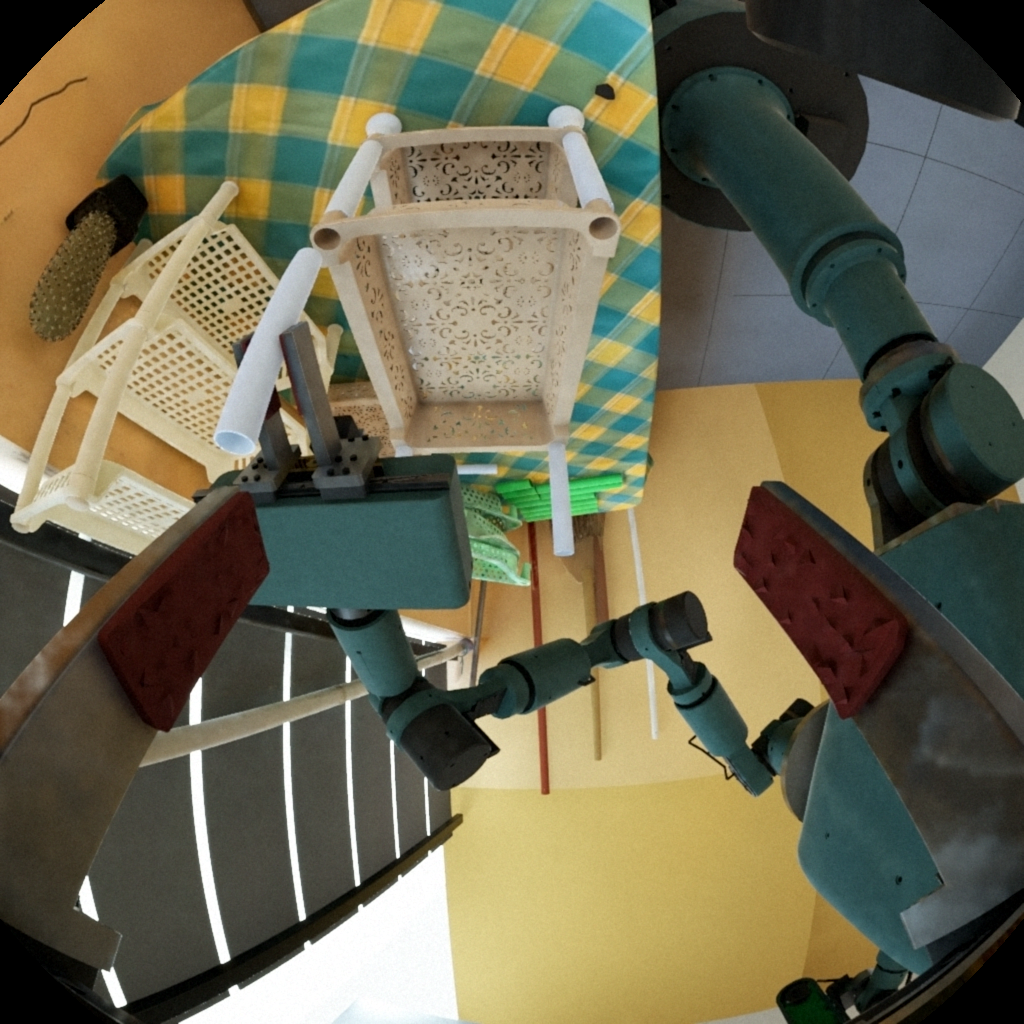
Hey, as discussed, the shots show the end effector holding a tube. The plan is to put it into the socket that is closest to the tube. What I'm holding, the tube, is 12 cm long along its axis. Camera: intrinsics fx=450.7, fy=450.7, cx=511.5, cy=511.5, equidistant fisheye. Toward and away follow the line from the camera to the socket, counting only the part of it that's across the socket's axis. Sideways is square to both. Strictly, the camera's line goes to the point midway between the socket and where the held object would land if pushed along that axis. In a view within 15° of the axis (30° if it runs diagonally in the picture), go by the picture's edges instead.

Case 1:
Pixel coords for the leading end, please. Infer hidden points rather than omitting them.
(309, 258)
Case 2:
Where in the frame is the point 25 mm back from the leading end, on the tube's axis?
(295, 286)
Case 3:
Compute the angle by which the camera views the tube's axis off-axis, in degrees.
39°
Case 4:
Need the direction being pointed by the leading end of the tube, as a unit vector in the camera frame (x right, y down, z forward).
[-0.01, -0.92, 0.40]
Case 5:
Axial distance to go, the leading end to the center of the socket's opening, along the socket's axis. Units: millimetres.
16.2 mm
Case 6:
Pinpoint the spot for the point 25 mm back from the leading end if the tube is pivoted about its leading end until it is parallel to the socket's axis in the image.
(297, 287)
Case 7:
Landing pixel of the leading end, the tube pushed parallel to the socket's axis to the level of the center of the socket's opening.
(316, 241)
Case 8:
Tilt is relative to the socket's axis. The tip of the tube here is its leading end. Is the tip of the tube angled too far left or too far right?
Too far right
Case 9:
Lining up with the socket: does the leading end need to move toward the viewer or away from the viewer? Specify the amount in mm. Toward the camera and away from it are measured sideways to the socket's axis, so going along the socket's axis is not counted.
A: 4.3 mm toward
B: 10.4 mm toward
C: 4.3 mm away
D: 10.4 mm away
A
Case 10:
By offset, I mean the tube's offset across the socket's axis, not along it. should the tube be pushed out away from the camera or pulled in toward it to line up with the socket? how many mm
pulled in toward the camera, 4.3 mm
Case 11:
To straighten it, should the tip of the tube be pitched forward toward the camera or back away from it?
The tip should be pitched forward toward the camera.
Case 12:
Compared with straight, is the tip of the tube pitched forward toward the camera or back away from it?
The tip is pitched back away from the camera.
